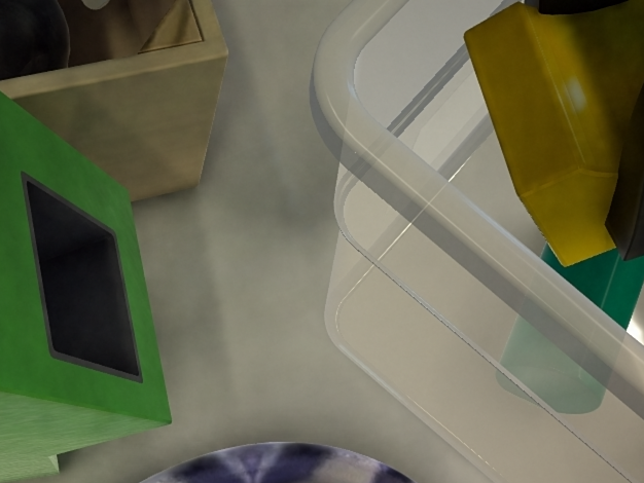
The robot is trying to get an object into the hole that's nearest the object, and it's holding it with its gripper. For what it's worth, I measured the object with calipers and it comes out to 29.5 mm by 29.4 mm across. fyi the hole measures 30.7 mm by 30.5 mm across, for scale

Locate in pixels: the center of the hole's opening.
(87, 285)

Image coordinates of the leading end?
(514, 157)

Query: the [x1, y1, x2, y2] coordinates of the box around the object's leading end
[460, 31, 563, 269]

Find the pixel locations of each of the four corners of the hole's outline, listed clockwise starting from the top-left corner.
(25, 179), (113, 235), (139, 376), (53, 350)

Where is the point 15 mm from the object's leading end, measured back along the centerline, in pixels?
(616, 109)

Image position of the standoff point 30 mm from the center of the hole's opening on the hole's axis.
(237, 234)

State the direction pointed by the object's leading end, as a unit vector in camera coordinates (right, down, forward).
[-0.81, 0.32, 0.50]

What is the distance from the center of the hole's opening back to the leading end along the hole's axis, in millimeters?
75.4 mm

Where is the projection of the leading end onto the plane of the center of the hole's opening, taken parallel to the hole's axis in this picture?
(99, 297)

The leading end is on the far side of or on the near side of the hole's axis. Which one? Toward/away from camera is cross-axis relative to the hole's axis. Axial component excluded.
Far side

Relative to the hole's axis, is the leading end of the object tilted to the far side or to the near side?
Far side

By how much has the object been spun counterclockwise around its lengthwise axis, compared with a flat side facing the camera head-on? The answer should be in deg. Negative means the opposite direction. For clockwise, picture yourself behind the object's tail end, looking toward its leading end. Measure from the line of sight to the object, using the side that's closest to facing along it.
-31

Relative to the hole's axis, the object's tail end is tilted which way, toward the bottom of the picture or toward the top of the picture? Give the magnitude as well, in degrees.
Up, 7°

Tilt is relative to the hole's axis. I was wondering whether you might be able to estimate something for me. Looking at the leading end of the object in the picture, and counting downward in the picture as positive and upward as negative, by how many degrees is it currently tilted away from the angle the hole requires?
+7°

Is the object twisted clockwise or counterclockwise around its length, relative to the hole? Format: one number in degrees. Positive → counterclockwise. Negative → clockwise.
-9
